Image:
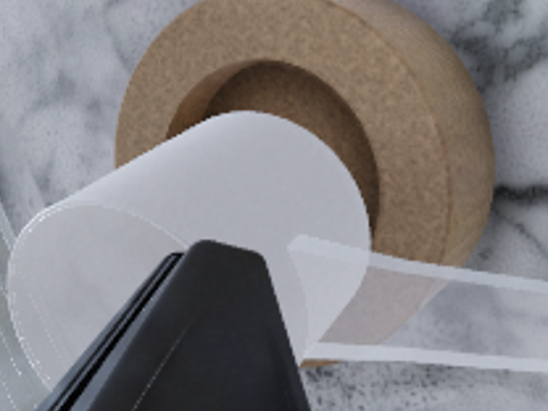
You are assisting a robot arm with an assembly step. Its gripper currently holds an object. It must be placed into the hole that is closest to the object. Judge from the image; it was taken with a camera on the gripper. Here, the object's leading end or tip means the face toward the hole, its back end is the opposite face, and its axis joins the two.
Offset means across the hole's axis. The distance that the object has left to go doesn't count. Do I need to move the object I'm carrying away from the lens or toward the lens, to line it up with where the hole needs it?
I need to move it away from the lens.
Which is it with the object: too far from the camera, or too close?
Too close to the camera, 1 mm.
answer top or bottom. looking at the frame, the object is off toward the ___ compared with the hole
bottom
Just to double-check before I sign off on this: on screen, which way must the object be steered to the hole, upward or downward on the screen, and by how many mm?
Upward, 6 mm
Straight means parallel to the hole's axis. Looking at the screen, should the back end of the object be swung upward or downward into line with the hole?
upward
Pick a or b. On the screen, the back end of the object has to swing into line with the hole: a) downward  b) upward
b
